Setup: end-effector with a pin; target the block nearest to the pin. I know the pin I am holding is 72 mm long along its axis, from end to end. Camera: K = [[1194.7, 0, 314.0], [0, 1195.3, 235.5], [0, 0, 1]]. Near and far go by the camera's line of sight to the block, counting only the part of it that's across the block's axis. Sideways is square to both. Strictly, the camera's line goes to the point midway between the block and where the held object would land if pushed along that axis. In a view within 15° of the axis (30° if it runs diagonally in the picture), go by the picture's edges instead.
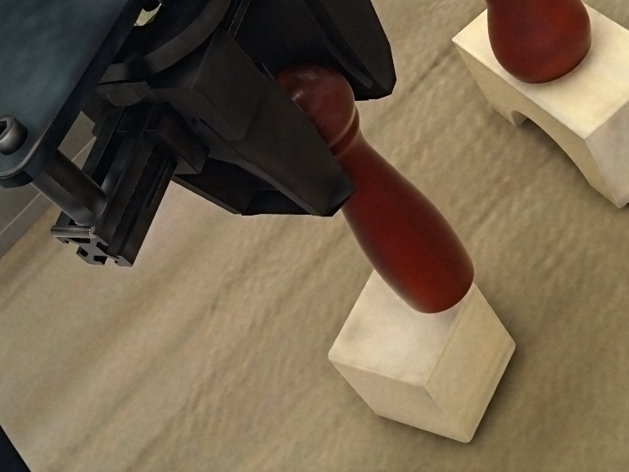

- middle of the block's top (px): (398, 318)
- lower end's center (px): (438, 281)
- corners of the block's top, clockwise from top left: (376, 258), (474, 279), (421, 385), (323, 356)
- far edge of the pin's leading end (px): (419, 258)
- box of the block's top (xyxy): [323, 258, 474, 385]
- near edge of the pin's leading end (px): (458, 304)
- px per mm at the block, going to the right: 4.2
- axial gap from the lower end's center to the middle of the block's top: 9 mm
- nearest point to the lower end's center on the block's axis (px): (381, 299)
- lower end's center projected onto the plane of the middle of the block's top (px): (454, 301)
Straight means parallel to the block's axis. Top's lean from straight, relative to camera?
2° toward the camera.
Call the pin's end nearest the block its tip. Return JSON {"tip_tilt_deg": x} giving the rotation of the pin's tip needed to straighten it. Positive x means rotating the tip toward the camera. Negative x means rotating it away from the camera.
{"tip_tilt_deg": 2}
